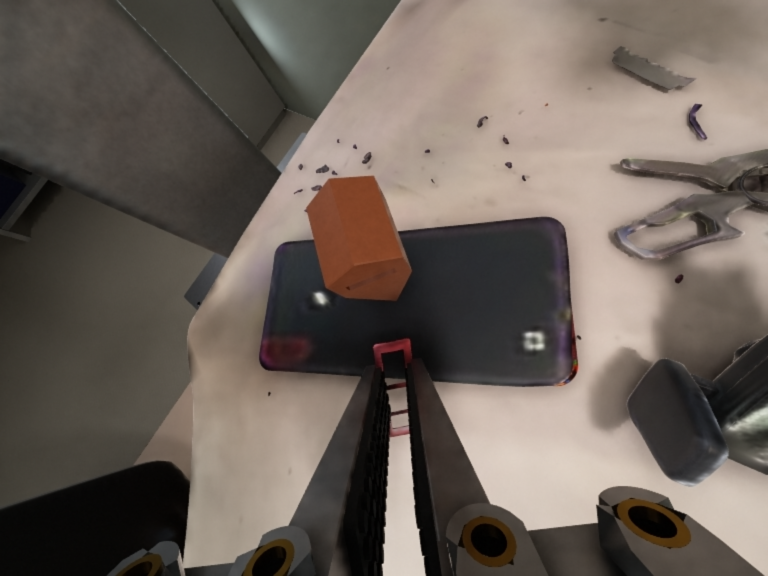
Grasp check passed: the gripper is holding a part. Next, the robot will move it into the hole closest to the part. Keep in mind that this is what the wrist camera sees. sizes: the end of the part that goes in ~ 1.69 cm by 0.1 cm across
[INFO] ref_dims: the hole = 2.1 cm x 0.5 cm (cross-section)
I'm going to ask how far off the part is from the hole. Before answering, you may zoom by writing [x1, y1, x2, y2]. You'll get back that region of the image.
[190, 170, 490, 470]
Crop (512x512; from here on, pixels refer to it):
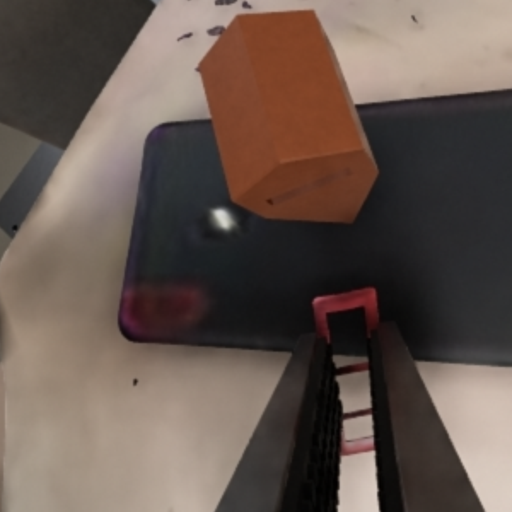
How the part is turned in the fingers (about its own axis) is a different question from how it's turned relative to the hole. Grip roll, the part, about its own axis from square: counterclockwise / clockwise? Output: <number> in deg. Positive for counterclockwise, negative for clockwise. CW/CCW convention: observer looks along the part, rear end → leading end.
+3
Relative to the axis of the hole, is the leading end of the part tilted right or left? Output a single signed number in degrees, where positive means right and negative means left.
+7
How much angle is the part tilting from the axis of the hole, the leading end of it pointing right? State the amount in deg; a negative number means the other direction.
+7
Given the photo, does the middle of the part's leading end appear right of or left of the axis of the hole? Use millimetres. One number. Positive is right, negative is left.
+0.3
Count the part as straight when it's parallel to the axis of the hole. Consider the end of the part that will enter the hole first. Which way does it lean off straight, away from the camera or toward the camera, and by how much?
Toward the camera, 14°
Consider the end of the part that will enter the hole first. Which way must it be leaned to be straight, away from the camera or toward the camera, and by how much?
Away from the camera, 14°
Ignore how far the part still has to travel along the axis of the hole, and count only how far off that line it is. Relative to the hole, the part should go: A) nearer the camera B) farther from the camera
A
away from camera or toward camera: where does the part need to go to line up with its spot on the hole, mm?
toward camera, 18.5 mm
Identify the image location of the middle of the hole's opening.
[309, 187]
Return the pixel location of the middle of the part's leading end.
[343, 292]
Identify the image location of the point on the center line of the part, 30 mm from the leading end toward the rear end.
[365, 412]
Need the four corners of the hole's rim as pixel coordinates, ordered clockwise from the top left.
[264, 200], [348, 167], [353, 173], [273, 205]
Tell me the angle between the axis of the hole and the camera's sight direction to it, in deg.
69°
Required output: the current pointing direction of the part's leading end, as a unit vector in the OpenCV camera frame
[-0.18, -0.98, 0.09]
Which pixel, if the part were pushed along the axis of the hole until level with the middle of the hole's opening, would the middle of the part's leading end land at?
[317, 210]
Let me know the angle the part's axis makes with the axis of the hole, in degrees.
15°
